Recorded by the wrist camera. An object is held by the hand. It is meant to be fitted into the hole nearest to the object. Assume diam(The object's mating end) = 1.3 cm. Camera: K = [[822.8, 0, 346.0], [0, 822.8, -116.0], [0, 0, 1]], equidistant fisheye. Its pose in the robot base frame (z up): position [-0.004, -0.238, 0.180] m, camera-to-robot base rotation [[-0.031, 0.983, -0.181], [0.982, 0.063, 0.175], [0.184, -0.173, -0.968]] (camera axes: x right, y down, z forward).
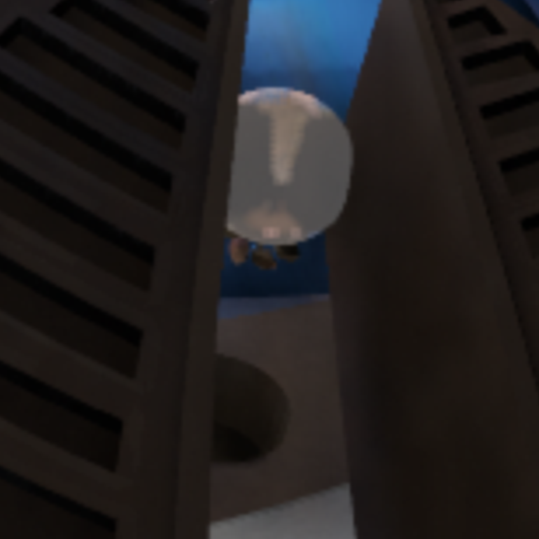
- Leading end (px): x=255, y=258
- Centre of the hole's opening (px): x=216, y=405
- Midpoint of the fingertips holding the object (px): x=292, y=86
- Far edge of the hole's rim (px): x=227, y=355
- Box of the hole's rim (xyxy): [139, 352, 291, 463]
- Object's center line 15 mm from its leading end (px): x=276, y=166
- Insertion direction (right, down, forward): [-0.23, 0.96, 0.18]
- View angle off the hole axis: 42°
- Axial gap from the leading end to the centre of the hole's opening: 23 mm
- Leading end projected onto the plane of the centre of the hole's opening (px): x=219, y=407
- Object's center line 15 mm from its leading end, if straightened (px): x=286, y=131
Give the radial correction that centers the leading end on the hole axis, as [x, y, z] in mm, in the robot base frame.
[-0.2, -0.4, -0.3]
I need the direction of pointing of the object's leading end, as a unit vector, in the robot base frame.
[0.74, -0.05, -0.67]
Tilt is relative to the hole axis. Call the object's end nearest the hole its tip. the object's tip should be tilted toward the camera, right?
yes
